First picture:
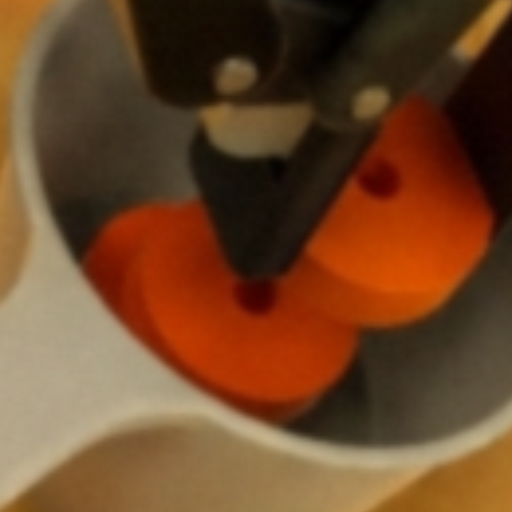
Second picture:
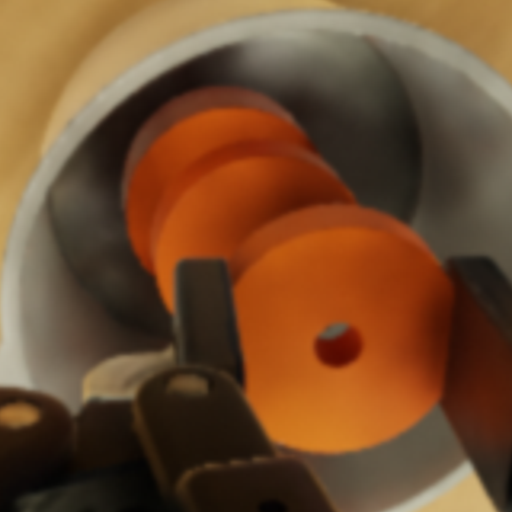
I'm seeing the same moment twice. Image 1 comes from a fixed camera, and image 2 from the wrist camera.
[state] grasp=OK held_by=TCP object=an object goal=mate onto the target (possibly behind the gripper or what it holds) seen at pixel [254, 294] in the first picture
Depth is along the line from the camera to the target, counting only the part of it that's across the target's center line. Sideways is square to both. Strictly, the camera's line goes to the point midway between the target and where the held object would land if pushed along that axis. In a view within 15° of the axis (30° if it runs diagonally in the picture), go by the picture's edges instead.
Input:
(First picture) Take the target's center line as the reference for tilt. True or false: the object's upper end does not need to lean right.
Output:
false

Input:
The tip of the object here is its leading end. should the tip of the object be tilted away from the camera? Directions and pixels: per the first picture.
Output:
no

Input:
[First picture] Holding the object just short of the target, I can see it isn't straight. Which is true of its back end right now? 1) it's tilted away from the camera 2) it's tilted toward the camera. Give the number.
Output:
2

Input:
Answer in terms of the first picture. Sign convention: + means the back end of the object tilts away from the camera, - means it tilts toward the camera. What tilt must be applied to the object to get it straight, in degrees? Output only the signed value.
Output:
+2.9

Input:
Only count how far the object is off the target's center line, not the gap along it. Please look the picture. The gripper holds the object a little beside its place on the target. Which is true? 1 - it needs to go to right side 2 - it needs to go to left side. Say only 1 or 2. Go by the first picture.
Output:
2

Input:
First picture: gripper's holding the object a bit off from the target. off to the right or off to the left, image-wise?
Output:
to the right

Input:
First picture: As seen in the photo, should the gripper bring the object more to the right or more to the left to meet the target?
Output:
It should bring it more to the left.

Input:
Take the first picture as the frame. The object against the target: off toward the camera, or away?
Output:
away
